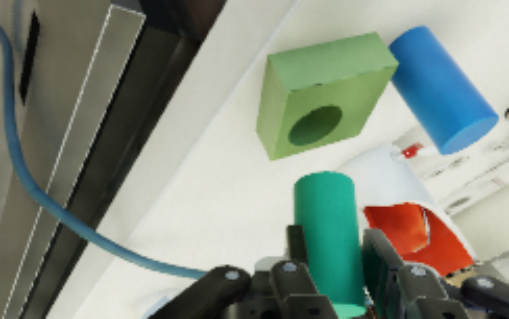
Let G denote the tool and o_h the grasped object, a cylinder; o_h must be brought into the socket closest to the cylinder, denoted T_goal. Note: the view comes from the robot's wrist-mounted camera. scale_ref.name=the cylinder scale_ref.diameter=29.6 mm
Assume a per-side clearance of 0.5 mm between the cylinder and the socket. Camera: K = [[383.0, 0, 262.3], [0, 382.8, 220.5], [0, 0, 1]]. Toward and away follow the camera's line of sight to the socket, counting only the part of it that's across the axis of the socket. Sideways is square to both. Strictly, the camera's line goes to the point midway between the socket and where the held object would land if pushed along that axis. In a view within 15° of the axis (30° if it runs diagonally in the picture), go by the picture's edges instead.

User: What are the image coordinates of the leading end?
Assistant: (323, 187)

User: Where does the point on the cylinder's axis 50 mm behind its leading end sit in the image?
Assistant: (328, 287)

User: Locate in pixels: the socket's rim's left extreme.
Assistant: (289, 141)

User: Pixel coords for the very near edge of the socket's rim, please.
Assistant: (308, 112)

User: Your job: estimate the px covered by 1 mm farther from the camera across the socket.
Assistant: 1.0

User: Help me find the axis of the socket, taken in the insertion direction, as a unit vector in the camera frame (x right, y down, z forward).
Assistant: [-0.39, -0.86, 0.34]

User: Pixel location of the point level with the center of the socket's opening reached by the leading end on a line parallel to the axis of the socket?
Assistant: (295, 135)

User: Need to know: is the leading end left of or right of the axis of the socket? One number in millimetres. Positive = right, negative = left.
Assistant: -10.8

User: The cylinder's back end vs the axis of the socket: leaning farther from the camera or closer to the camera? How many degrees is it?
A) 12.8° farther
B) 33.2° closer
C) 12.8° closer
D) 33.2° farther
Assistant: C

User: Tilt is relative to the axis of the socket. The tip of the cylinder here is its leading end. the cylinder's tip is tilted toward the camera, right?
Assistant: no
